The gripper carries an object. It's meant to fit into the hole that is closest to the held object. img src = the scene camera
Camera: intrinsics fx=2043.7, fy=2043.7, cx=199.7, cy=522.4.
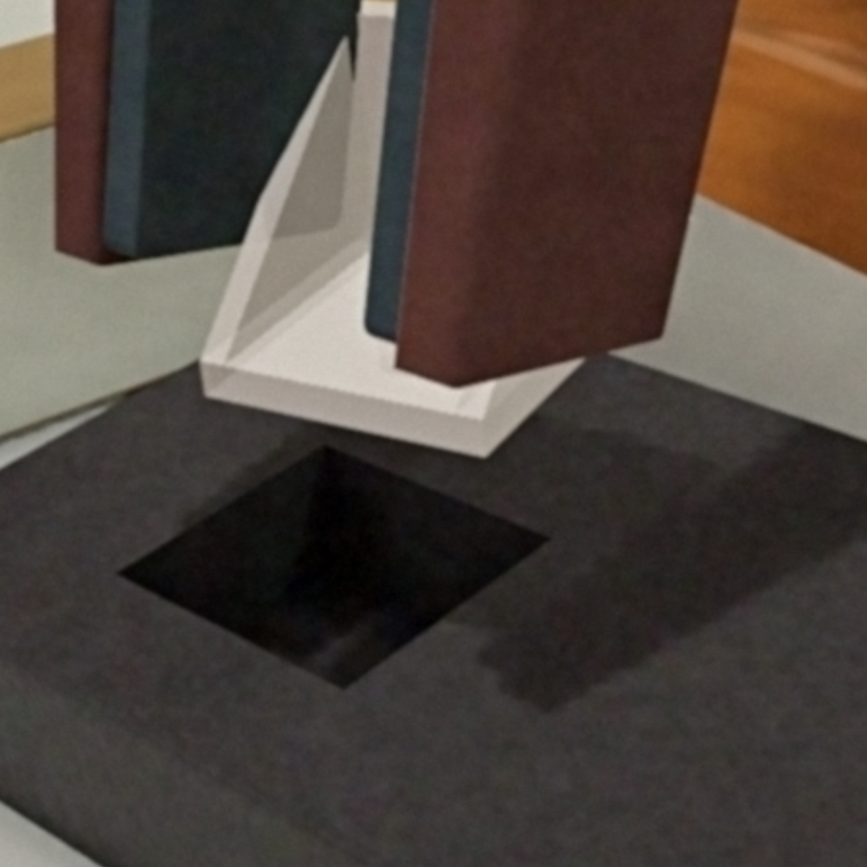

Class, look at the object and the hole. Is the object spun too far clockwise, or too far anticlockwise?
anticlockwise
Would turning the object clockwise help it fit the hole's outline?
Yes.
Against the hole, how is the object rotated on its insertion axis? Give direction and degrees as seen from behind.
Anticlockwise 9°
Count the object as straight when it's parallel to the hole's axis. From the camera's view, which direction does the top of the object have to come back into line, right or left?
Right
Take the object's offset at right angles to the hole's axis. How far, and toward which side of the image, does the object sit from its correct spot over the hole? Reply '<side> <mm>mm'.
right 6.8mm
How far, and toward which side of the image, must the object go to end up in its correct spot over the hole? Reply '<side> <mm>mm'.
left 6.8mm
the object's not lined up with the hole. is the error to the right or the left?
to the right
